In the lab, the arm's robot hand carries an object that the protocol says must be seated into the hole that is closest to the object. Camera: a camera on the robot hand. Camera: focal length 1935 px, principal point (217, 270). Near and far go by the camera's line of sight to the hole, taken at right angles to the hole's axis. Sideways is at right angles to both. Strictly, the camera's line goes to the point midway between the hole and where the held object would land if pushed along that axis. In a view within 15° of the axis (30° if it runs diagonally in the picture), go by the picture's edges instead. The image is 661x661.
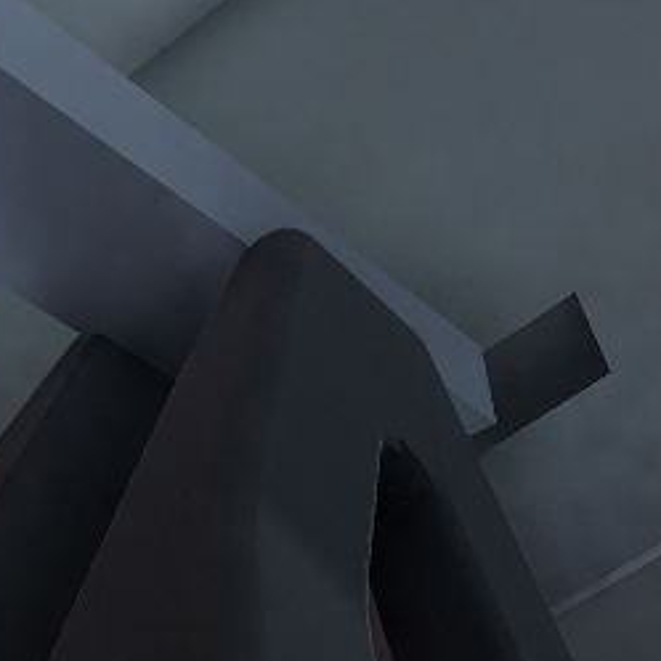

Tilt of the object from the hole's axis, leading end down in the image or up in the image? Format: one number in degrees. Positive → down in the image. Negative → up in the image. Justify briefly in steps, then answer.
Leading end at (411, 421)
30 mm back along its center line: (129, 229)
If it were straight, that would be at (130, 237)
The difference has a component of 6.3 px up in the image
At about 16.7 px/mm, that's 6.3 / 16.7 = 0.4 mm
Its back end leans asin(0.4 / 30) = 1° that way, so its leading end points down in the image
=> +1
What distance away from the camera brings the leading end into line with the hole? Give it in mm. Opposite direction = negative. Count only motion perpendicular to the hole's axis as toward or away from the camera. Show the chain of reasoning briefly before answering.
Leading end at (411, 421), hole at (511, 383)
Gap along the axis ≈ 4.3 mm
Pushed straight in, it lands at (445, 443)
Its miss has a component of 21.1 px farther from the camera
Scale that way ≈ 10.9 px/mm
Offset = 21.1 / 10.9 = 1.9 mm
=> -1.9
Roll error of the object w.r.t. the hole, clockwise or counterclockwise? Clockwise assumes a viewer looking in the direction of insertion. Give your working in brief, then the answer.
Across its leading end, its midline runs from (338, 457) to (488, 384)
Matched to the hole, that would run from (340, 467) to (485, 373)
So it's rolled about 8° clockwise
=> clockwise
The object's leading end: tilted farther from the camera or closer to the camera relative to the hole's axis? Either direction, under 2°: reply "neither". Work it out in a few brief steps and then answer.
Leading end at (411, 421)
30 mm back along its center line: (129, 229)
If it were straight, that would be at (130, 237)
The difference has a component of 6.1 px farther from the camera
At about 10.42 px/mm, that's 6.1 / 10.42 = 0.6 mm
Its back end leans asin(0.6 / 30) = 1° that way, so its leading end points closer to the camera
=> neither
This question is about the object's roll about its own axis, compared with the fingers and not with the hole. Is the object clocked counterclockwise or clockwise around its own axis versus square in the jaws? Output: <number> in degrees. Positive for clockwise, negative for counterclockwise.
-1
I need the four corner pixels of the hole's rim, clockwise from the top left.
(419, 394), (575, 291), (611, 372), (448, 475)
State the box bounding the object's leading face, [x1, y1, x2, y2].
[333, 346, 496, 495]
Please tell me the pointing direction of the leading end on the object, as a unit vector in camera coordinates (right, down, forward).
[0.63, 0.44, 0.64]
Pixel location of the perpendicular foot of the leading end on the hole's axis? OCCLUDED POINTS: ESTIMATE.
(479, 360)
